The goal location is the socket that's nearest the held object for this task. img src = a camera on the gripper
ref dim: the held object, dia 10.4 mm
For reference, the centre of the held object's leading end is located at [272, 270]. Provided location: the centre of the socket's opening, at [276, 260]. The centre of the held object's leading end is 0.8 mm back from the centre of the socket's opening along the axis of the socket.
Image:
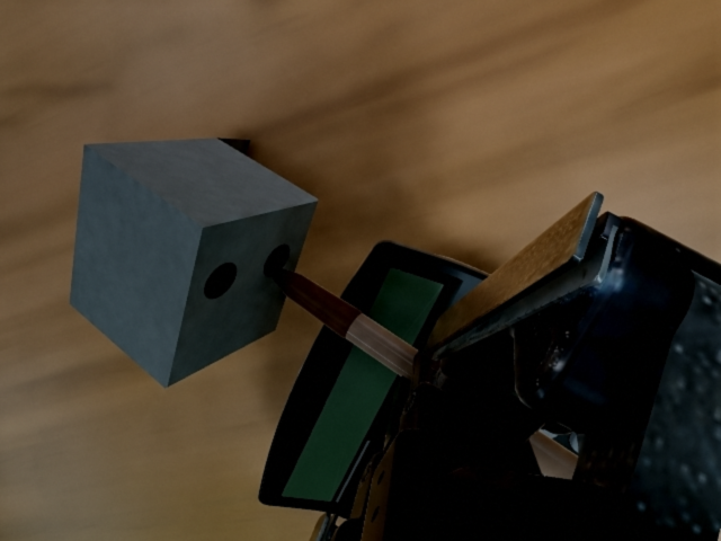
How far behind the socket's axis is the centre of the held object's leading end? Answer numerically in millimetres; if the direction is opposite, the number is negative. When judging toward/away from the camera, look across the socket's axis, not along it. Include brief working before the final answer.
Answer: Leading end at [272, 270], socket at [276, 260]
Gap along the axis ≈ 0.8 mm
Pushed straight in, it lands at [270, 269]
Its miss has a component of 0.4 px toward the viewer
Scale that way ≈ 1.42 px/mm
Offset = 0.4 / 1.42 = 0.3 mm
So: -0.3
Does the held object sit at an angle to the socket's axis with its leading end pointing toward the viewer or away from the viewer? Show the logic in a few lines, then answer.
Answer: If it were straight, the held object would be seen about 62° from end-on
It's seen about 66° from end-on
Its rear end leans 66 - 62 = 4° away from the viewer, so its leading end points toward the viewer
So: toward
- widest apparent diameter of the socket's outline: 38 px
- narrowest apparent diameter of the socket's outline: 18 px
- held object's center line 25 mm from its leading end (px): [331, 310]
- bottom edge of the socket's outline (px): [265, 276]
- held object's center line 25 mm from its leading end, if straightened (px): [329, 310]
